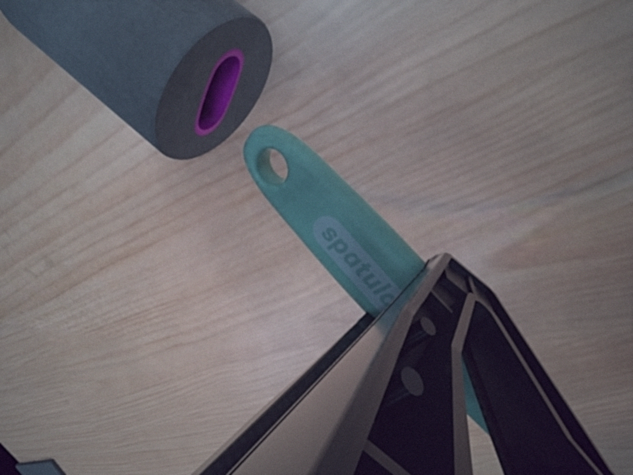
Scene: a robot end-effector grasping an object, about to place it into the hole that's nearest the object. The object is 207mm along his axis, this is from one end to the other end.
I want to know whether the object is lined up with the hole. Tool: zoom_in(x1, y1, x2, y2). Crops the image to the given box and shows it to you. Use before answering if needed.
zoom_in(60, 0, 450, 390)
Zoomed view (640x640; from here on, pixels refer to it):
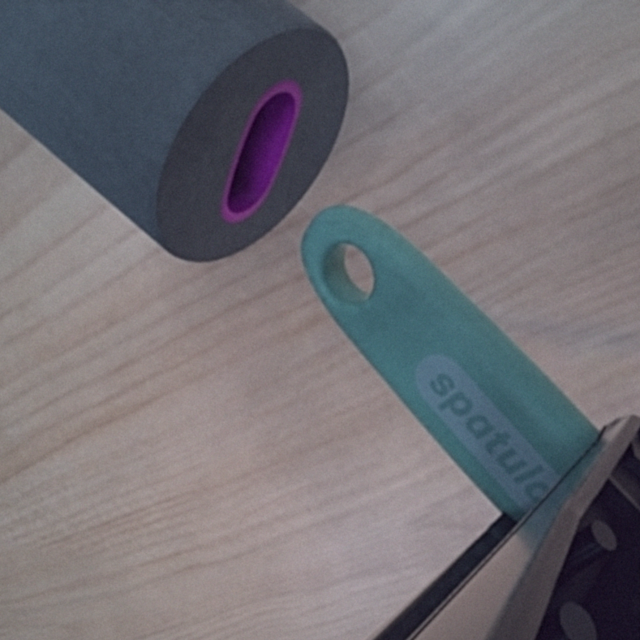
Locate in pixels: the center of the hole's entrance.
(260, 155)
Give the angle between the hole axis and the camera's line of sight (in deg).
60
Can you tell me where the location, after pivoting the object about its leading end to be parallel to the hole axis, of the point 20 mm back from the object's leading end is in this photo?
(436, 320)
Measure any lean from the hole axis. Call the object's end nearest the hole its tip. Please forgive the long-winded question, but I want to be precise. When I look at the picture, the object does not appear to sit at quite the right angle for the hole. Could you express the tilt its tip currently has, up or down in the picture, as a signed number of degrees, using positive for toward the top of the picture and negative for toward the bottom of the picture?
+8°
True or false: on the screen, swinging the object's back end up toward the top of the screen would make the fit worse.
False
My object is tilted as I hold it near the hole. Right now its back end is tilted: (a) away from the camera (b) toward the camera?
a
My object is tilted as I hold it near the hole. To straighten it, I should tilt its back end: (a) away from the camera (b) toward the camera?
b
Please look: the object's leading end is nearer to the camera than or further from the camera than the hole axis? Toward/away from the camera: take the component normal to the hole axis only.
Nearer
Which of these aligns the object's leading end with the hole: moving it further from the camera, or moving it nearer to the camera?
Further
